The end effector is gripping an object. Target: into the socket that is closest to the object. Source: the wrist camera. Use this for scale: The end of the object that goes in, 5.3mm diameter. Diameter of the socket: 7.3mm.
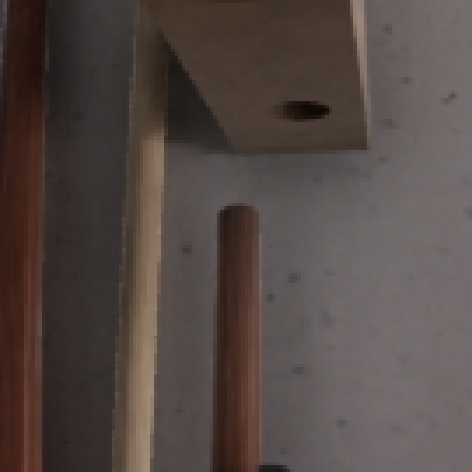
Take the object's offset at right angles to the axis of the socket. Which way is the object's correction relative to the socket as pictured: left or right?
Right

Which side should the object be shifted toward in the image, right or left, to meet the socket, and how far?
Right, 7.0 mm

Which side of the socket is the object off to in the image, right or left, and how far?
Left, 7.0 mm

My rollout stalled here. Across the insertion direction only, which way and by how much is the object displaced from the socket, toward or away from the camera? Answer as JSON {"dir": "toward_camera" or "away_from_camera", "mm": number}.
{"dir": "toward_camera", "mm": 4.5}
